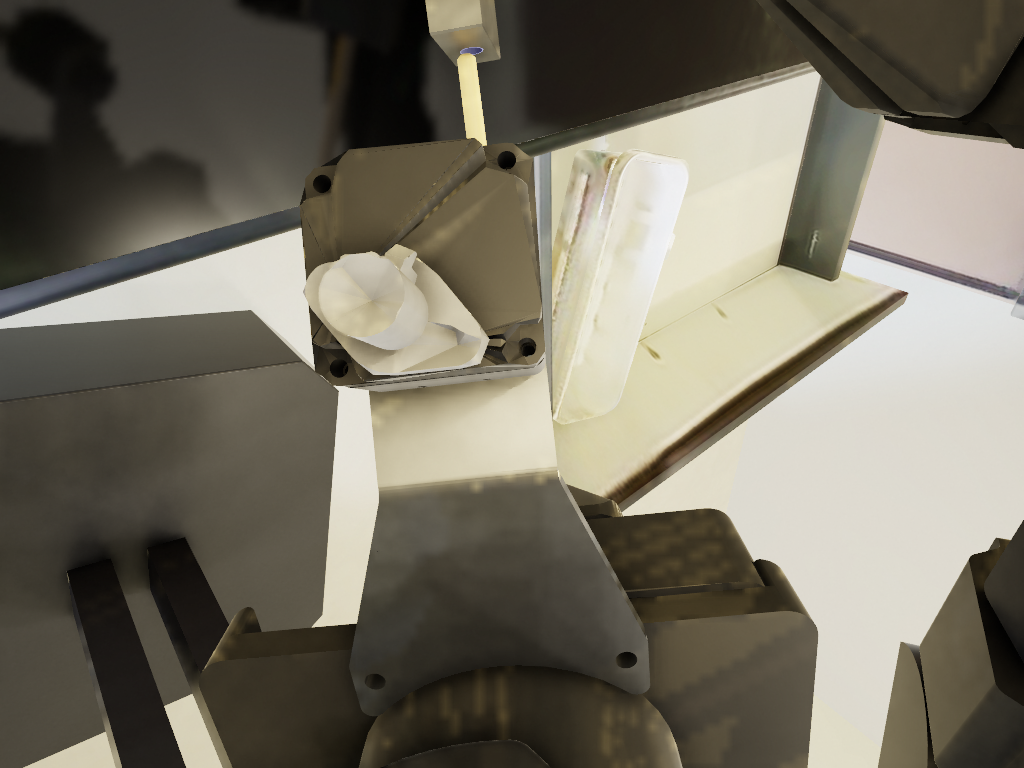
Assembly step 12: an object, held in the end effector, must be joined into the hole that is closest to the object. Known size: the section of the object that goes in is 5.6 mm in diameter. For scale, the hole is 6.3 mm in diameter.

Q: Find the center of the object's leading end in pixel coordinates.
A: (465, 55)
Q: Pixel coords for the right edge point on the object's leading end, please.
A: (475, 54)
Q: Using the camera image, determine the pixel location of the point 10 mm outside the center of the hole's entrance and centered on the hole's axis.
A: (475, 87)
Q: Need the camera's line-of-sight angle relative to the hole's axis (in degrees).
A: 74°
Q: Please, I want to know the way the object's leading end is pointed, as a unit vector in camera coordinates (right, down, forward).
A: [-0.12, -0.97, -0.20]
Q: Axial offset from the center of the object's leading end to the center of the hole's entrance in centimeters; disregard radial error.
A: 0.19 cm
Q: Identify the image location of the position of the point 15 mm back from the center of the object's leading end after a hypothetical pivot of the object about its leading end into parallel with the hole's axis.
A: (472, 110)
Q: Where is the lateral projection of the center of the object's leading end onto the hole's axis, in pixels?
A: (472, 58)
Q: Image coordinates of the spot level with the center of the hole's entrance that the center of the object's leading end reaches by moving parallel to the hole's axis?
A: (465, 48)
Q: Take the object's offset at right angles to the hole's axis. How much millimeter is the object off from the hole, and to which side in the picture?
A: 1.8 mm to the left
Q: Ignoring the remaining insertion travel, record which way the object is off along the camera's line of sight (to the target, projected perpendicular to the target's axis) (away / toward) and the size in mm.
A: Toward, 3.3 mm
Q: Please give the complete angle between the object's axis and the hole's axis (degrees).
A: 0°
